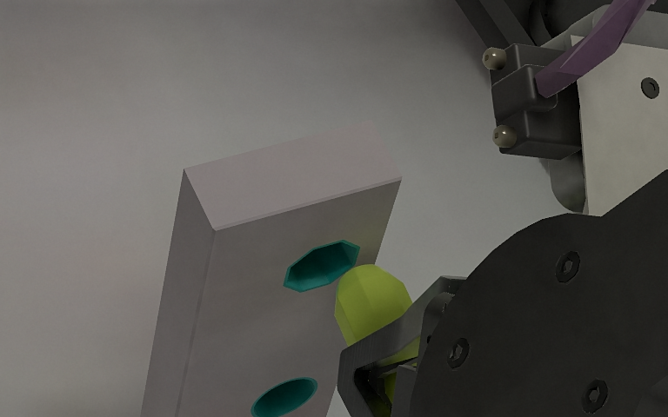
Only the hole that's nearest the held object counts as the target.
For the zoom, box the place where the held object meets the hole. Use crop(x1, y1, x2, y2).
crop(250, 160, 450, 360)
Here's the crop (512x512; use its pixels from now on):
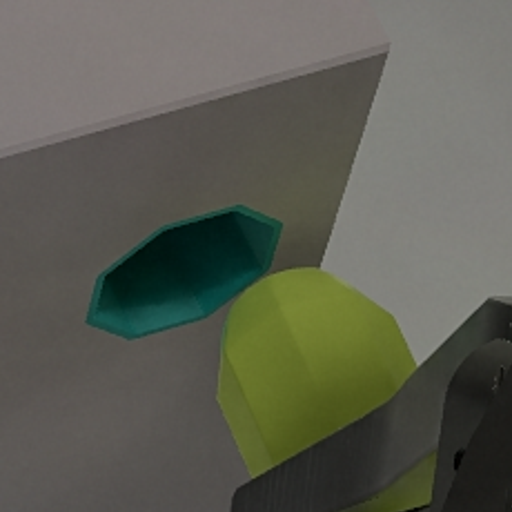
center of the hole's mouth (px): [184, 273]
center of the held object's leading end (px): [283, 309]
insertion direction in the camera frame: [-0.41, -0.78, 0.48]
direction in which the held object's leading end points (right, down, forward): [-0.32, -0.70, 0.64]
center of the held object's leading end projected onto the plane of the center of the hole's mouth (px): [264, 271]
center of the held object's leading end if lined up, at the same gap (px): [203, 311]
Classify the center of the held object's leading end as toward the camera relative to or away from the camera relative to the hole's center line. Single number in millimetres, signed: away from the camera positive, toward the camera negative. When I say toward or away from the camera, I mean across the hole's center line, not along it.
+7.9
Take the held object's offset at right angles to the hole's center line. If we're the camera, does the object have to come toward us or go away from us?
toward us
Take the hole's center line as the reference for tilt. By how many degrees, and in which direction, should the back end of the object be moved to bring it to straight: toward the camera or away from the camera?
11°, away from the camera
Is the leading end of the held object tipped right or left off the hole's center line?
right
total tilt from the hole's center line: 11 deg
